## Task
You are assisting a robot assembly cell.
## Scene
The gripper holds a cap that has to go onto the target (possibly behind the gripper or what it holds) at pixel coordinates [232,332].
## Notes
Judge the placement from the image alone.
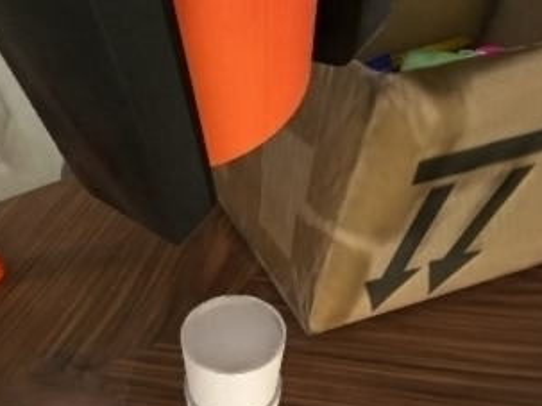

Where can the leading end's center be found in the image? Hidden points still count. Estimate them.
(202, 90)
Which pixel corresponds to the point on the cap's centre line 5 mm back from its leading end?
(195, 40)
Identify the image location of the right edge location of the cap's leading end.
(309, 64)
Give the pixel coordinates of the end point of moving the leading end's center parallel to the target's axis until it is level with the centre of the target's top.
(214, 318)
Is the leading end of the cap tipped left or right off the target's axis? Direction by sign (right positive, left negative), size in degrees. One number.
5
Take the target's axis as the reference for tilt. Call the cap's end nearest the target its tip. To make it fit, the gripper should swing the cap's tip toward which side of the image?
Left
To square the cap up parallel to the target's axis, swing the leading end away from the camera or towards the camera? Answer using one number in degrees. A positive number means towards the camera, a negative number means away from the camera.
13
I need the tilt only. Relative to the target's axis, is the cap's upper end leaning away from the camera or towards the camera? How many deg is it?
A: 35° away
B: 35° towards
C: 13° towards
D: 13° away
C
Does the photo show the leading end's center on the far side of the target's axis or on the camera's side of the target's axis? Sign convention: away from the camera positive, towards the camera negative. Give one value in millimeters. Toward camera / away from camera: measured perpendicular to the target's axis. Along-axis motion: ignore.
4.3
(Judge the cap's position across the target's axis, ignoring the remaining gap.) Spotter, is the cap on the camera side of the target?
No
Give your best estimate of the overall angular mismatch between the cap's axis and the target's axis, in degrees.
14°
